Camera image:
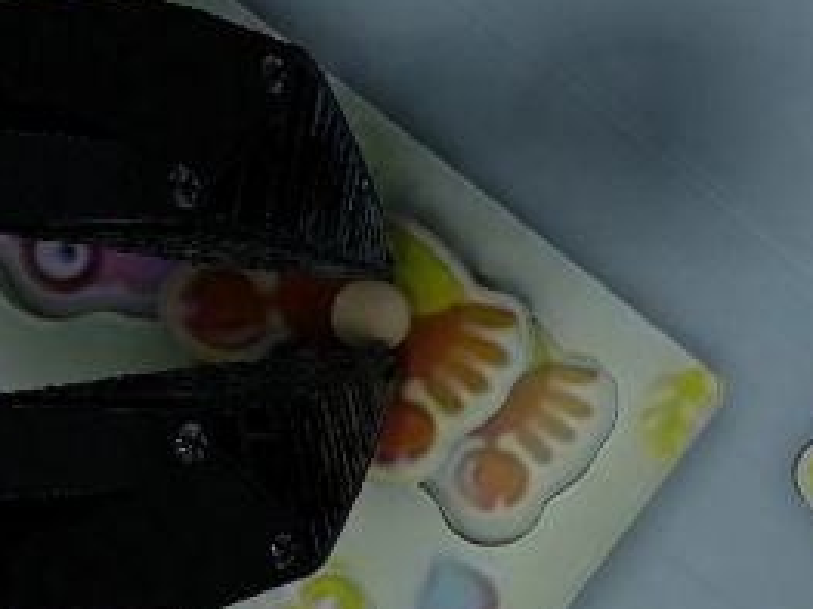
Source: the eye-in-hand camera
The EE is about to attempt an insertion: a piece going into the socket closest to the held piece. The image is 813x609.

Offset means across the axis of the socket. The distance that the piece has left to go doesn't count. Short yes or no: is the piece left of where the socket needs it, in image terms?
Yes

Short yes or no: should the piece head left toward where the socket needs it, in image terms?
No

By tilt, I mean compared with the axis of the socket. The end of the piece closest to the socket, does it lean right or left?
It leans left.

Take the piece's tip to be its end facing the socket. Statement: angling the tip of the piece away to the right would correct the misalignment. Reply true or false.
true

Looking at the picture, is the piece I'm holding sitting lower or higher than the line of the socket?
higher

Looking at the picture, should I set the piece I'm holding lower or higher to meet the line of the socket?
lower
